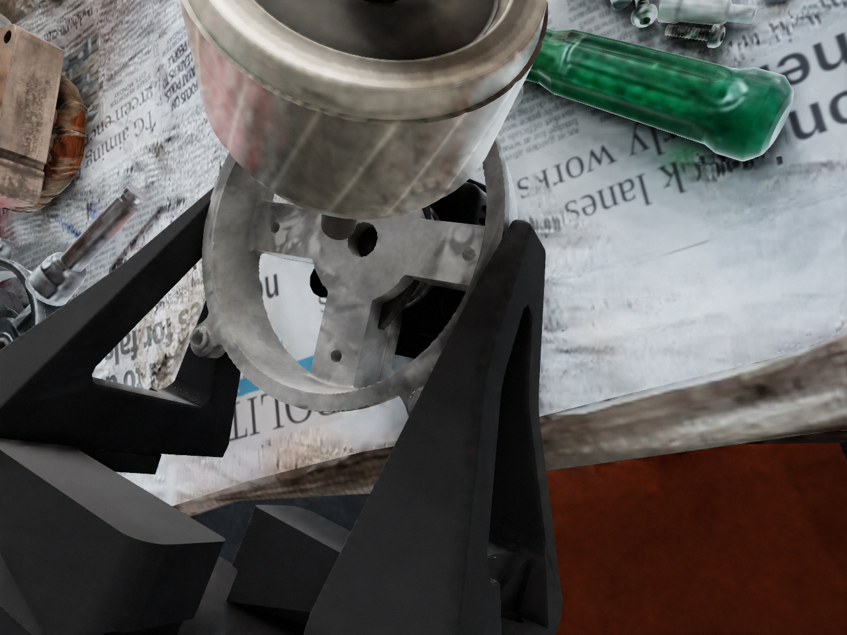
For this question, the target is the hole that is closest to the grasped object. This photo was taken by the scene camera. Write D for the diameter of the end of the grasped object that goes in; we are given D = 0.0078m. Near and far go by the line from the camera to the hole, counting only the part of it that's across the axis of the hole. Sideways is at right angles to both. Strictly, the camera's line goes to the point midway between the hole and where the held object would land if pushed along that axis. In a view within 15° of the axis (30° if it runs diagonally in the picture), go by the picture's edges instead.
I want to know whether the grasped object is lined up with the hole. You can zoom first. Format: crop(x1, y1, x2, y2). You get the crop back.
crop(190, 70, 420, 300)
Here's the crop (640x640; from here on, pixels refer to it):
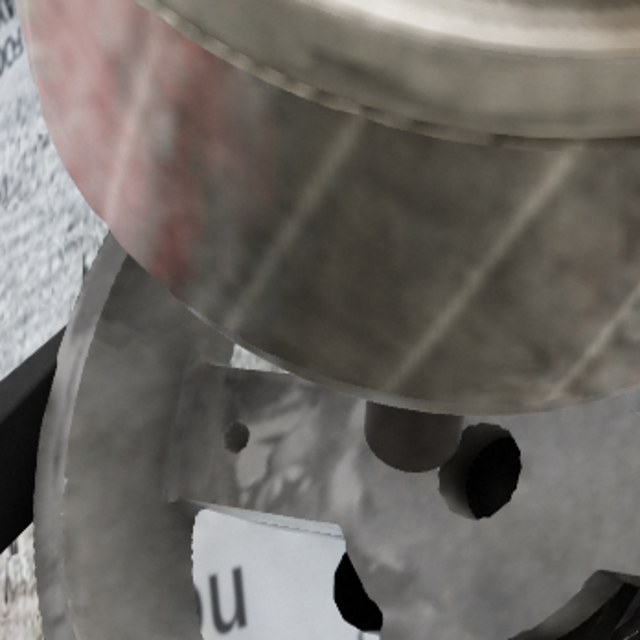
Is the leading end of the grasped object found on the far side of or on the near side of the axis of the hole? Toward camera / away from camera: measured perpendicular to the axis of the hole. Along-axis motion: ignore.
far side
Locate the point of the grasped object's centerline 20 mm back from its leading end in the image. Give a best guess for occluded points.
(431, 289)
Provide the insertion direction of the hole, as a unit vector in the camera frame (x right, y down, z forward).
[0.46, 0.12, 0.88]
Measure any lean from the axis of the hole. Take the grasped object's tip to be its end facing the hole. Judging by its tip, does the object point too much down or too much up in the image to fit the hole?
down
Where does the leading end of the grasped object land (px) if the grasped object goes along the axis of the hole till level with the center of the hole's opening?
(468, 454)
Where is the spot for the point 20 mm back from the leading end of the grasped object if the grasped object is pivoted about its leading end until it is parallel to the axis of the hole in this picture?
(243, 353)
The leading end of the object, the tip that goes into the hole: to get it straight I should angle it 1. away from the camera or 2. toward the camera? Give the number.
2
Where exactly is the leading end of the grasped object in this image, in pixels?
(412, 429)
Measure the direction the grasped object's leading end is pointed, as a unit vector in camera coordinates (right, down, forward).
[-0.20, 0.34, 0.92]
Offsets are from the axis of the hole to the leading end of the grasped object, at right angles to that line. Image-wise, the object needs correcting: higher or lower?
Lower
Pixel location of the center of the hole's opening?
(479, 471)
